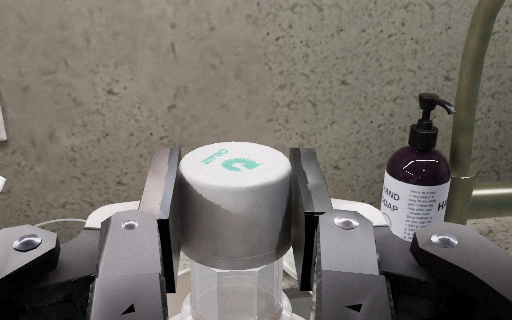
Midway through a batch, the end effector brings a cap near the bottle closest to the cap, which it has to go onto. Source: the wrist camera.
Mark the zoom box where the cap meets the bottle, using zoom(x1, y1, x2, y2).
zoom(130, 130, 320, 320)
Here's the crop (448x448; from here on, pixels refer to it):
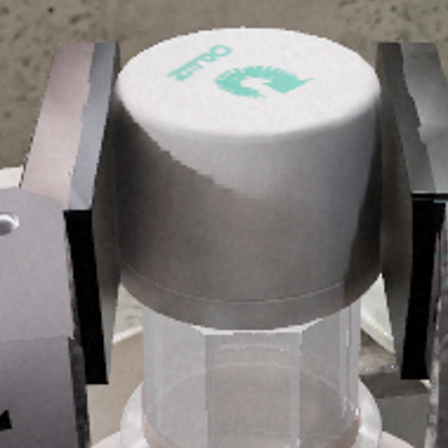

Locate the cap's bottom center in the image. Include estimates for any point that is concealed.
(248, 250)

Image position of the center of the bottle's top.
(251, 270)

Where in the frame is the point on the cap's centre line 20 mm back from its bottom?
(247, 100)

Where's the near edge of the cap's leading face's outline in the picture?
(248, 333)

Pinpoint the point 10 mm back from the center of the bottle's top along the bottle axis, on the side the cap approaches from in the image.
(251, 196)

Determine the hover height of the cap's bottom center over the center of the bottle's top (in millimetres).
1.1 mm

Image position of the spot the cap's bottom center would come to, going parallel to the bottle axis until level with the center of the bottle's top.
(248, 258)

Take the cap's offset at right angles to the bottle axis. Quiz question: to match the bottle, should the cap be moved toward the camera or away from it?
Toward it

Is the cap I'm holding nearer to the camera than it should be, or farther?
It's farther than it should be.
